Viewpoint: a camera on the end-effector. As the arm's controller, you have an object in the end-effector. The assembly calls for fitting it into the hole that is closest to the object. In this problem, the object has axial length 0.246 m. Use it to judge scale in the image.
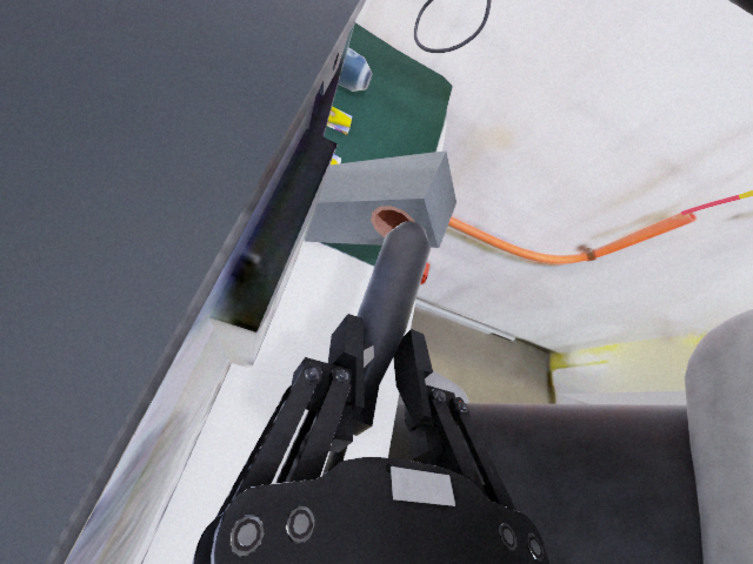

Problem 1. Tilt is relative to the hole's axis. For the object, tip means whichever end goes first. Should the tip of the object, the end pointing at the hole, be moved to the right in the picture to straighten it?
Yes
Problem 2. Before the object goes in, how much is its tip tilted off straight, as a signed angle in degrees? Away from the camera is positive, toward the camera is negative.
-4°
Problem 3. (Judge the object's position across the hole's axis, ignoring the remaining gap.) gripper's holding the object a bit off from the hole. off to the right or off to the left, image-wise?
to the right
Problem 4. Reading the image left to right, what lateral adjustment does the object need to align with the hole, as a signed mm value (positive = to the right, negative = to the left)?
-10.4 mm
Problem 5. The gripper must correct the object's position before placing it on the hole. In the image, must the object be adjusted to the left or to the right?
To the left
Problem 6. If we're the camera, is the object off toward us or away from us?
toward us
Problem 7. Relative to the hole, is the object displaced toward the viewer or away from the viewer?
Toward the viewer
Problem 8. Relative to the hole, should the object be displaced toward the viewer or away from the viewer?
Away from the viewer
